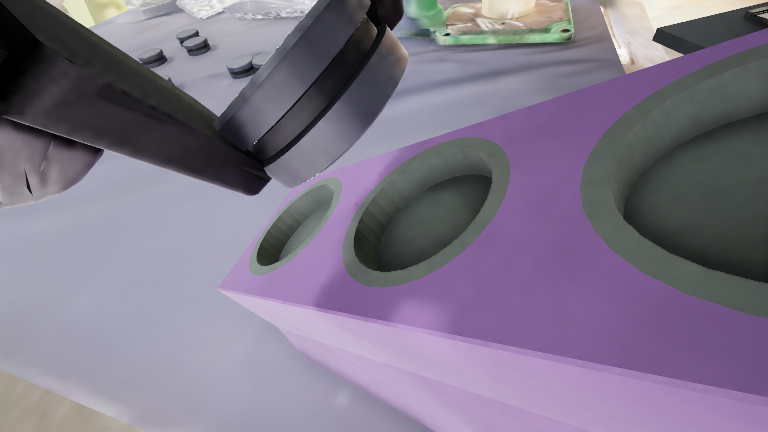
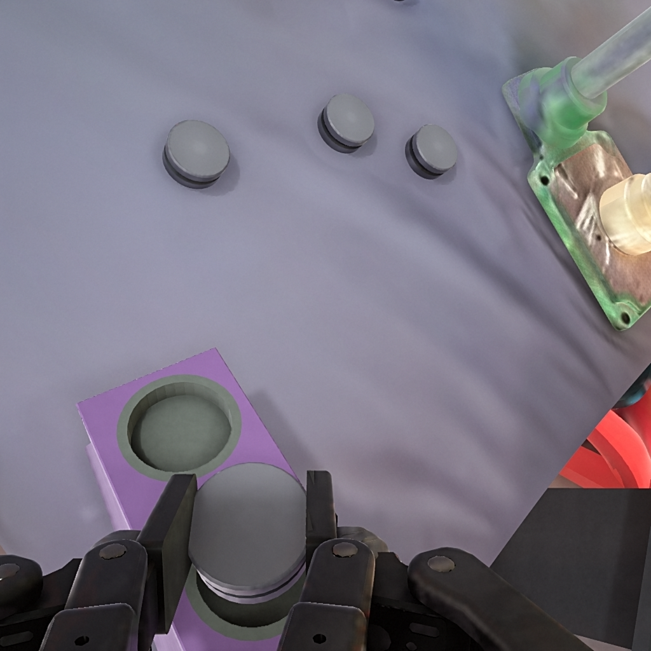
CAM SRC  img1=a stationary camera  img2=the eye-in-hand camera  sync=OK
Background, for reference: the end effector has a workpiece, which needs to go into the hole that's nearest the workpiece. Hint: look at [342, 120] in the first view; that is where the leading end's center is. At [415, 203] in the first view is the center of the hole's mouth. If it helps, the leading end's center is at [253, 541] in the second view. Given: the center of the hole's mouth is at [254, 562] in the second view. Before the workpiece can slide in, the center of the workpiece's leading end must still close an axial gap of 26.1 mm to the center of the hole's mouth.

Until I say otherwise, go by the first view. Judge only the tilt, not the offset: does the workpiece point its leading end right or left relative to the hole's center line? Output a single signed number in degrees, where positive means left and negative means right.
-6
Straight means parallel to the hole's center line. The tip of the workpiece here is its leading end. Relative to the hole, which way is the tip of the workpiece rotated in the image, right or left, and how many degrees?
Right, 6 degrees
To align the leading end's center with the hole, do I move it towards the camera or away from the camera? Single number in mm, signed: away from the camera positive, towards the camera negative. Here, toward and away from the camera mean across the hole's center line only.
2.2
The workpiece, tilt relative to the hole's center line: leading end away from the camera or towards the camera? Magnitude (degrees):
1 degree away
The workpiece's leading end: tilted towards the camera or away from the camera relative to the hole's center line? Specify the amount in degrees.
1 degree away
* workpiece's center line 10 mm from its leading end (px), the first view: [301, 80]
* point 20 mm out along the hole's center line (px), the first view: [362, 140]
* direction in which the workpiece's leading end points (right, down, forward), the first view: [0.66, 0.56, 0.50]
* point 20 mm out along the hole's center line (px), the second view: [256, 541]
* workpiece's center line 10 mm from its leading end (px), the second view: [250, 528]
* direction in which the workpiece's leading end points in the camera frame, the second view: [-0.02, 0.63, 0.78]
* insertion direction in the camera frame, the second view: [-0.12, 0.63, 0.77]
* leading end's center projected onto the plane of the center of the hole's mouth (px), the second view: [251, 569]
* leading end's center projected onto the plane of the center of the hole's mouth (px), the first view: [416, 209]
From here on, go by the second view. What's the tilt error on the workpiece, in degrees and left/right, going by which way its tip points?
6° right
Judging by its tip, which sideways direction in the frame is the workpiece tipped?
Right
